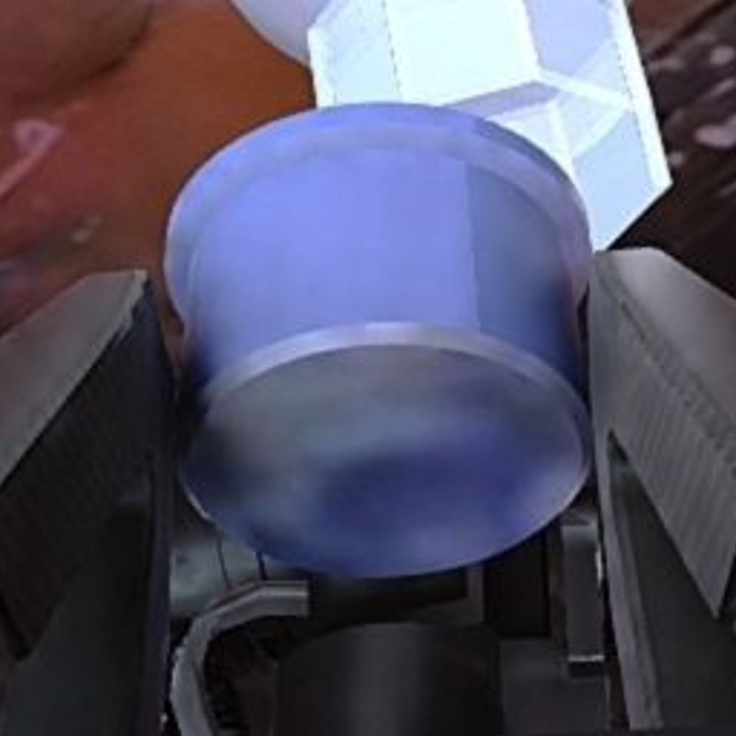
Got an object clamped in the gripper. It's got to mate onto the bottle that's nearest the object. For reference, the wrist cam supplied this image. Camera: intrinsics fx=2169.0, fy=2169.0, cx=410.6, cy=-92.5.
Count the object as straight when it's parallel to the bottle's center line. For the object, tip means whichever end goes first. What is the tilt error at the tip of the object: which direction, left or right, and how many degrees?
Right, 5°
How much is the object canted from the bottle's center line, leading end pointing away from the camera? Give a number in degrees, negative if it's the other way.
5
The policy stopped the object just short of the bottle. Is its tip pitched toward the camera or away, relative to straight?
Its tip is pitched away from the camera.
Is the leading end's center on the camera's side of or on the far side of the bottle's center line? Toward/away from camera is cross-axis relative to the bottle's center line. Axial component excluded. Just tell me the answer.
far side
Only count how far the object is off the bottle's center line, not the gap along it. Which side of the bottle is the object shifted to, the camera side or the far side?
The far side, 1.5 mm.
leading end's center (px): (378, 249)
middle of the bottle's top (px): (502, 185)
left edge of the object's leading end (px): (170, 273)
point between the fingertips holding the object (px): (378, 341)
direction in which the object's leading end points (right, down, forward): [-0.03, -0.65, 0.76]
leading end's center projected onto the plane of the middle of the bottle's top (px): (374, 220)
